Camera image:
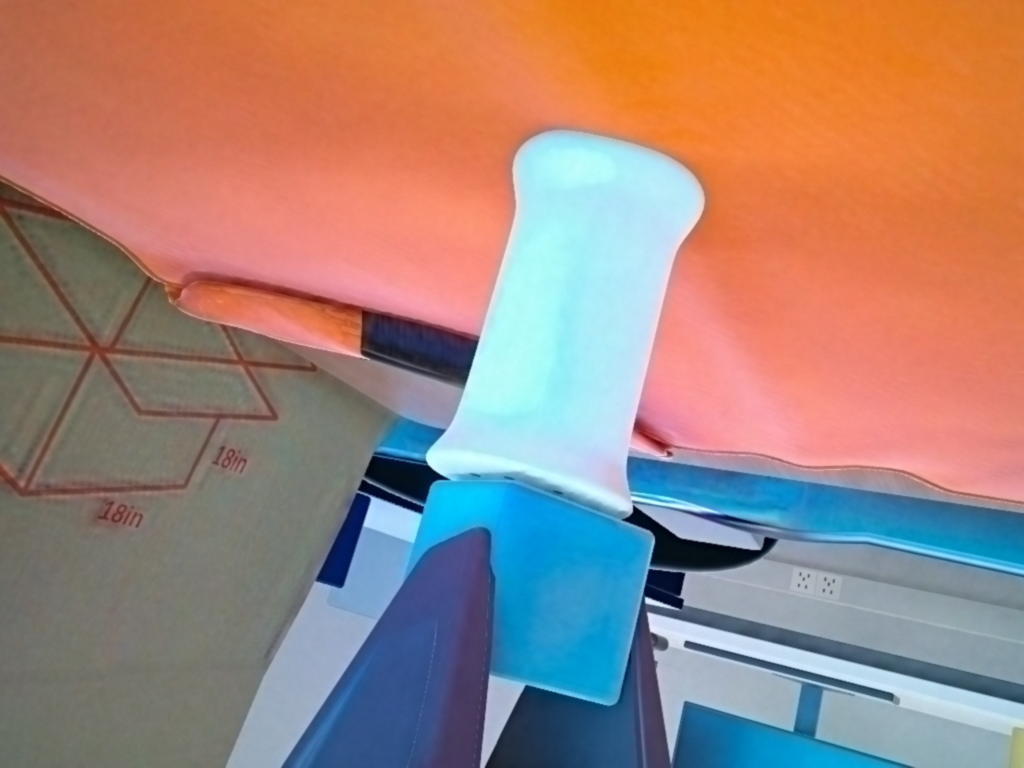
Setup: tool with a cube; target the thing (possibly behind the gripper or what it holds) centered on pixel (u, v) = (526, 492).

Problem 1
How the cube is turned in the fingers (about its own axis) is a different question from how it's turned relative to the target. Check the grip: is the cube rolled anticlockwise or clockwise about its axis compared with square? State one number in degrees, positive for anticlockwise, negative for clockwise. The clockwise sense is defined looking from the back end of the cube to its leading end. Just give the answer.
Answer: 5
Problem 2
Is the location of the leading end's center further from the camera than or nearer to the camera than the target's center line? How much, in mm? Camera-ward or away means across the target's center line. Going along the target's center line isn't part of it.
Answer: 0 mm
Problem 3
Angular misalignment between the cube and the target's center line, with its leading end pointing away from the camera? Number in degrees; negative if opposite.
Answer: 0
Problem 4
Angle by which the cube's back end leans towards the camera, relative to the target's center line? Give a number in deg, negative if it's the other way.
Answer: 0
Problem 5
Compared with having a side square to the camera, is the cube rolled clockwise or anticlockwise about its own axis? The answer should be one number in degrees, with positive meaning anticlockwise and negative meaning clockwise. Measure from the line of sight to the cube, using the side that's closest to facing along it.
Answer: -32
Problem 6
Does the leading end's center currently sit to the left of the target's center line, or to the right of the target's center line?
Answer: right
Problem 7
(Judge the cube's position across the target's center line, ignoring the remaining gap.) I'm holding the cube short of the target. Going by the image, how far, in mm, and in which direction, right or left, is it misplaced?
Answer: 2 mm, right
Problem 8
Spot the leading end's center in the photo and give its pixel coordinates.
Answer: (541, 504)
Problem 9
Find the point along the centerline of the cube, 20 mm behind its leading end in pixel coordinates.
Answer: (502, 650)
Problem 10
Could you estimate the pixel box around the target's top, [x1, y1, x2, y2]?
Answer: [424, 458, 629, 523]
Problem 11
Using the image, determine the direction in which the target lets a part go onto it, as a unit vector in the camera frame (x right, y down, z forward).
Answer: [0.26, -0.93, 0.26]
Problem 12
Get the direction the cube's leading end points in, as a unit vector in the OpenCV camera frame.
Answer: [0.26, -0.93, 0.26]
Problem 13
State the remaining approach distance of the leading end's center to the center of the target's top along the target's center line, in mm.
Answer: 1 mm
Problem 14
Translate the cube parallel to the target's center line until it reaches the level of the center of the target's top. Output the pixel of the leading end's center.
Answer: (543, 497)
